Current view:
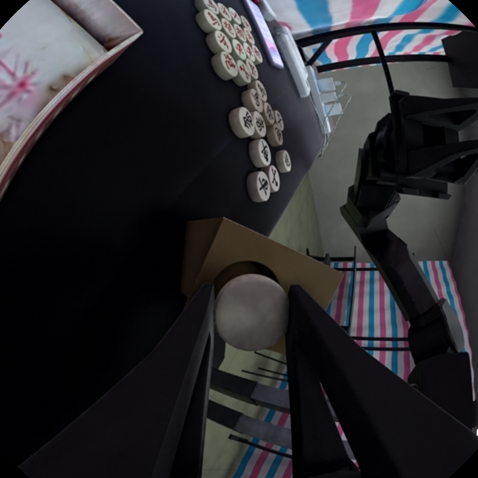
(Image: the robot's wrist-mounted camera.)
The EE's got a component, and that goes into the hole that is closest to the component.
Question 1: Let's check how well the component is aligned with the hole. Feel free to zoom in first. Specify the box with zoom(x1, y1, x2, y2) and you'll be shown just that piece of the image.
zoom(180, 240, 310, 370)
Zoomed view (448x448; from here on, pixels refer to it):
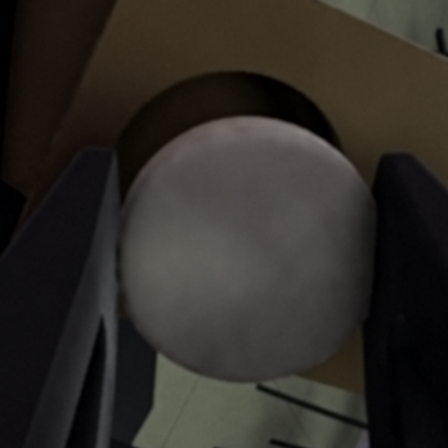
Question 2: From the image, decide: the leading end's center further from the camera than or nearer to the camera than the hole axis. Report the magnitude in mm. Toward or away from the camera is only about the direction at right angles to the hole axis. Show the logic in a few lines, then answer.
Leading end at [244, 236], hole at [228, 189]
Gap along the axis ≈ 4.5 mm
Pushed straight in, it lands at [239, 219]
Its miss has a component of 32.6 px further from the camera
Scale that way ≈ 8.09 px/mm
Offset = 32.6 / 8.09 = 4.0 mm
Final answer: 4.0 mm further
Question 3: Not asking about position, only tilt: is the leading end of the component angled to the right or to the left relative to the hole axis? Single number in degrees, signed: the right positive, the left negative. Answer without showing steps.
0
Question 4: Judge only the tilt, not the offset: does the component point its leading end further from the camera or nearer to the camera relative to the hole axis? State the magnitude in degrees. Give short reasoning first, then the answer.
If it were straight, the component would be seen about 25° from end-on
It's seen about 15° from end-on
Its rear end leans 25 - 15 = 10° nearer to the camera, so its leading end points further from the camera
Final answer: 10° further
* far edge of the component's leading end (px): [275, 342]
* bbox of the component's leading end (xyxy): [122, 116, 363, 347]
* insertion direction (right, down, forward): [-0.07, -0.11, 0.99]
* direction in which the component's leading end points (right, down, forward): [-0.01, 0.07, 1.00]
